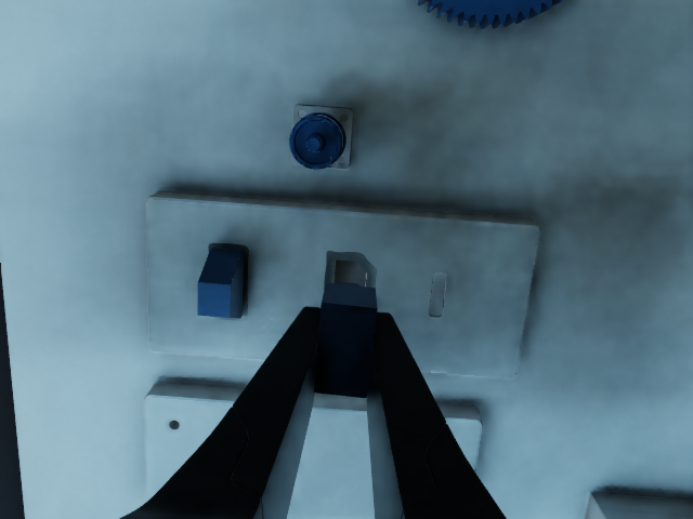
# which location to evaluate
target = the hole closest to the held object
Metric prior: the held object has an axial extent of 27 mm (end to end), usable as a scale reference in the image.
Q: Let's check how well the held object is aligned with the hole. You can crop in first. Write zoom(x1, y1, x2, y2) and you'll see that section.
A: zoom(270, 240, 440, 410)
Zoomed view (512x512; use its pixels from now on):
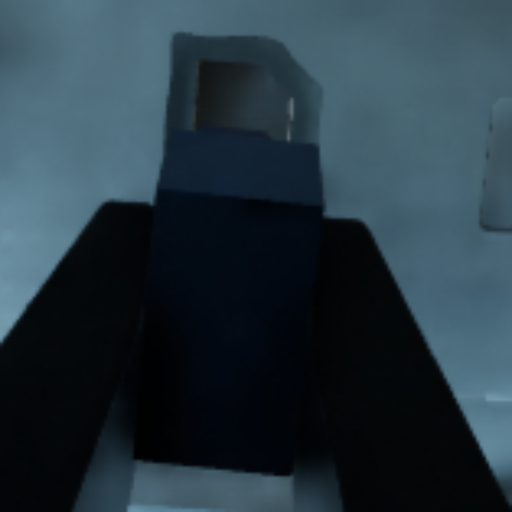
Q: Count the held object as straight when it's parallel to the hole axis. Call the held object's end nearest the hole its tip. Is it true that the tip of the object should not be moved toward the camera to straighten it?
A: No
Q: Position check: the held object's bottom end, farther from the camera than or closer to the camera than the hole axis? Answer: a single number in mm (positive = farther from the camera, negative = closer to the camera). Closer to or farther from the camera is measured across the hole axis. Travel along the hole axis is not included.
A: -1.8
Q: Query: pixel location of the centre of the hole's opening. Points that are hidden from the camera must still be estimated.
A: (240, 150)
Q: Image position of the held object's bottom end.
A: (233, 219)
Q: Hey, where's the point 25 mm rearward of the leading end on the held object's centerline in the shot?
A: (225, 326)
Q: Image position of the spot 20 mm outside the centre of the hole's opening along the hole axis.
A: (235, 221)
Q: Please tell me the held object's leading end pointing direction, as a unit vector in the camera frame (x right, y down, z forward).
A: [0.03, -0.22, 0.98]
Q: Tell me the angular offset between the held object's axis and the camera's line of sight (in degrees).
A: 18°
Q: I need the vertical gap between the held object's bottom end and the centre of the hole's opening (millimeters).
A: 24.5 mm
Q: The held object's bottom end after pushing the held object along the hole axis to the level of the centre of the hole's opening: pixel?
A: (239, 133)
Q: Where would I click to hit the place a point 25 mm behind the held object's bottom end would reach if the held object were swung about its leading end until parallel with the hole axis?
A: (226, 342)
